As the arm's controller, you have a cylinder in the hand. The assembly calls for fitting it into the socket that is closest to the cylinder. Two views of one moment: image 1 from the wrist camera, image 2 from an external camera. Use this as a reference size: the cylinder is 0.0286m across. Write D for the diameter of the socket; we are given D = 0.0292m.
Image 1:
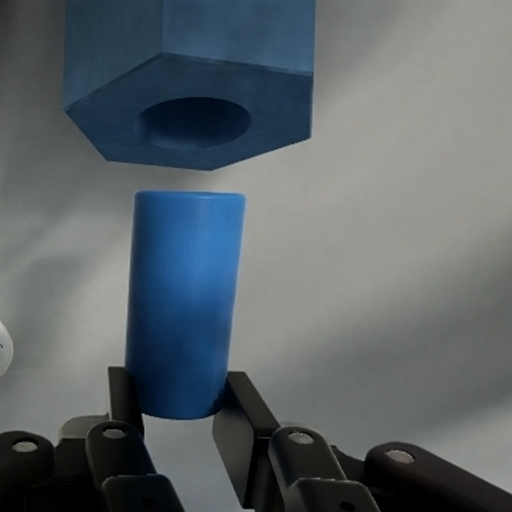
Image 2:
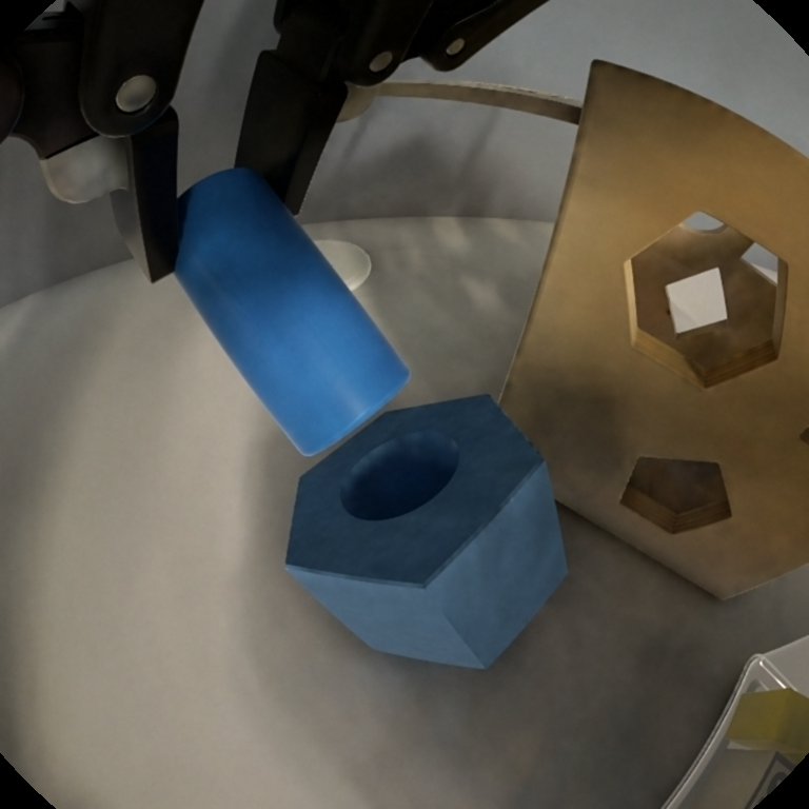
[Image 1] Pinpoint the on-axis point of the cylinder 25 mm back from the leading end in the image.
[181, 289]
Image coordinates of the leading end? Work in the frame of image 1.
[189, 191]
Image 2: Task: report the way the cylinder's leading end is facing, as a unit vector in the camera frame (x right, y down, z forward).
[0.59, 0.79, 0.16]
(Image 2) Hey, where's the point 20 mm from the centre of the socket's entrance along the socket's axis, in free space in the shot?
[357, 398]
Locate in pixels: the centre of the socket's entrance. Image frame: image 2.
[397, 471]
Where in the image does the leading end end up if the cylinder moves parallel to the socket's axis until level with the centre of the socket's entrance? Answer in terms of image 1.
[191, 129]
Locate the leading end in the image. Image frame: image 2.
[358, 415]
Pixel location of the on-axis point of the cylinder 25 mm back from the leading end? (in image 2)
[286, 320]
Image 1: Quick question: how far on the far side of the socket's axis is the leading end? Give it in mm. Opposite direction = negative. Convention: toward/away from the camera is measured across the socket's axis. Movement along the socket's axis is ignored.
2.3
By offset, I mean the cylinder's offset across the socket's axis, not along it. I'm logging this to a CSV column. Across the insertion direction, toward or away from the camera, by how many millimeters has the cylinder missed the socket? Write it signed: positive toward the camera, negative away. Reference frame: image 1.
-2.3
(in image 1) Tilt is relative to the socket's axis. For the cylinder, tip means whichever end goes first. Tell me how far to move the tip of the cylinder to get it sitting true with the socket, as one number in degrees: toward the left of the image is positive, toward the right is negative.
3°
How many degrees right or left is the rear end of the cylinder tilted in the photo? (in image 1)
3° left.
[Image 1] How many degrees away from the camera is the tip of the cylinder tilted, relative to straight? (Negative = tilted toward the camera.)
-19°
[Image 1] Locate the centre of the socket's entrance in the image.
[191, 125]
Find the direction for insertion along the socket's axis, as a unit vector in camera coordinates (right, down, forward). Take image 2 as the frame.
[0.39, 0.82, 0.42]
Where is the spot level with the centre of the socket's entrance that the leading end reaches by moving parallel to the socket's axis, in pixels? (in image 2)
[389, 471]
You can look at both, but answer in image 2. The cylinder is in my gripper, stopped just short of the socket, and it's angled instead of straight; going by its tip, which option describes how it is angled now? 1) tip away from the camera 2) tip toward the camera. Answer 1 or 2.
2
